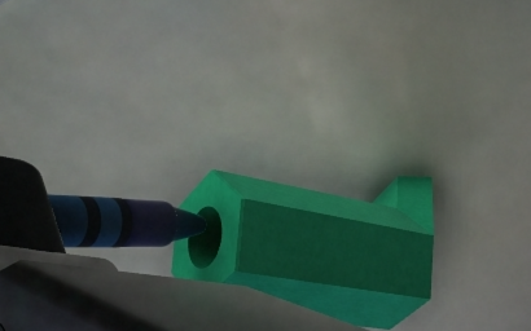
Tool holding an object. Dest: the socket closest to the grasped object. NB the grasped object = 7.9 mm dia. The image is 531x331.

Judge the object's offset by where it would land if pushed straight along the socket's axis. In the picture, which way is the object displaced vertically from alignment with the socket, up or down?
Up
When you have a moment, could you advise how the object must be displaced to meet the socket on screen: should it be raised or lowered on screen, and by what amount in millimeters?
Lowered, 2 mm
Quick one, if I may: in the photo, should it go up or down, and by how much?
Down, 2 mm
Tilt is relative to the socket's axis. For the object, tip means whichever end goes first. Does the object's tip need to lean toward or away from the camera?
It needs to lean toward the camera.
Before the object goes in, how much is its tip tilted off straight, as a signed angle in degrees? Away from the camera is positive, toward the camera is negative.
+11°
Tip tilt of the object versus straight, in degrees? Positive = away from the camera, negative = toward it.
+11°
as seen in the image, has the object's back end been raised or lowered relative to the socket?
it's been lowered.
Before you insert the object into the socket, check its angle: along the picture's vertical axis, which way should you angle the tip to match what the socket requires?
Down
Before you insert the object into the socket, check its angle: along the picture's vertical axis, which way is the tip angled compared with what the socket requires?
Up
